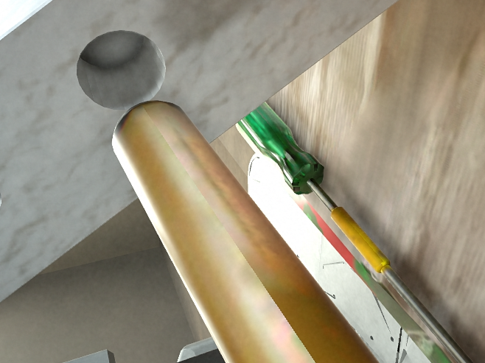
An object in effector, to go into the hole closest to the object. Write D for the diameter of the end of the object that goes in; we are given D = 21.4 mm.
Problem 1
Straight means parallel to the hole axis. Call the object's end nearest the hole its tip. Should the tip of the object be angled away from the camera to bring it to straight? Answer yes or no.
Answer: yes
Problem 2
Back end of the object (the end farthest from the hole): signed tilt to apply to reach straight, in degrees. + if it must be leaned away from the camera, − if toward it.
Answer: -10°
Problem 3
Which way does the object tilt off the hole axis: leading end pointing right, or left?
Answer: left
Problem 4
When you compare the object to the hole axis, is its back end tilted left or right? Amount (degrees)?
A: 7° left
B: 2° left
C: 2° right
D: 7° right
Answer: D
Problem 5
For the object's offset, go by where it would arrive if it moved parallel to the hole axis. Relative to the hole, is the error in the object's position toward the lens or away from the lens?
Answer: Away from the lens
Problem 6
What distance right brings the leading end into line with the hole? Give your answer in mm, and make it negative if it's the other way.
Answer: -0.3
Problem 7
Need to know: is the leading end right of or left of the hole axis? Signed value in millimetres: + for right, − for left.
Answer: 0.3
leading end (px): (147, 127)
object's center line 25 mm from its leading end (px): (187, 190)
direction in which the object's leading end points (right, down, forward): [-0.54, -0.63, 0.55]
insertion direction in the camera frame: [-0.42, -0.56, 0.71]
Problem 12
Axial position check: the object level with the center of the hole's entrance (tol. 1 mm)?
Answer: no
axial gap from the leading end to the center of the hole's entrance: 26.5 mm
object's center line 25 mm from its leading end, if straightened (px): (171, 184)
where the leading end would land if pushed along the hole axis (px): (128, 82)
